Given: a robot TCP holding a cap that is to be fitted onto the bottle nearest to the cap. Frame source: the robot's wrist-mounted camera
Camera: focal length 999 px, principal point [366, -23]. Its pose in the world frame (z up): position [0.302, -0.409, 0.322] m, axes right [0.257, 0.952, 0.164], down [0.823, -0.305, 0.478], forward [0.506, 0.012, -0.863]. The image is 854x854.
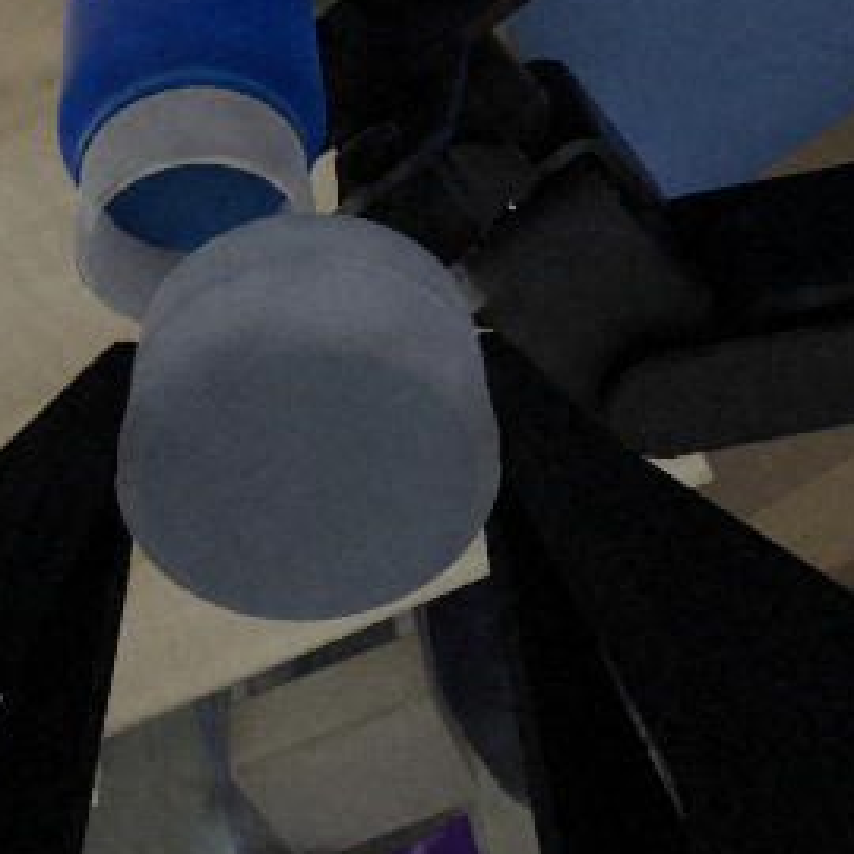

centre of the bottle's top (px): [197, 247]
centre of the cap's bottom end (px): [309, 354]
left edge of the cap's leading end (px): [140, 366]
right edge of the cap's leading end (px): [475, 343]
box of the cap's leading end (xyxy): [140, 210, 475, 484]
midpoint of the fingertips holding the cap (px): [309, 381]
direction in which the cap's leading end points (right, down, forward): [-0.06, -0.33, 0.94]
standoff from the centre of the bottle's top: 24.2 mm
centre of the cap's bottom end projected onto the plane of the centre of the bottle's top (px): [289, 219]

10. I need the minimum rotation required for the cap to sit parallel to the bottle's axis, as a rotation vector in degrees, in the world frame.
[-3, 11, 0]

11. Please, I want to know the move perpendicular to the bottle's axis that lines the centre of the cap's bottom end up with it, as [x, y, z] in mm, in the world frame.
[-0.3, -13.7, 0.0]

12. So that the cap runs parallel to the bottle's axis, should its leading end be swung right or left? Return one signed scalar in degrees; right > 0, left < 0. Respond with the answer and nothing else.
-6

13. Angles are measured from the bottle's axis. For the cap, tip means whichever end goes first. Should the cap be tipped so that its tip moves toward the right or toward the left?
Its tip should move toward the left.

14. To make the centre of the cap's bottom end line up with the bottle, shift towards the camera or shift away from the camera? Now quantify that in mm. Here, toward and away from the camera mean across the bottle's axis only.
away, 3.2 mm

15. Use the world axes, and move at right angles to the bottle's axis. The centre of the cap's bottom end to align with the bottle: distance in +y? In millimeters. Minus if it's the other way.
-13.7

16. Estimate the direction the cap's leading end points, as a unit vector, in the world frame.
[0.19, 0.05, -0.98]

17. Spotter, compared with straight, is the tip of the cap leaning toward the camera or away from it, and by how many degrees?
Away from the camera, 10°
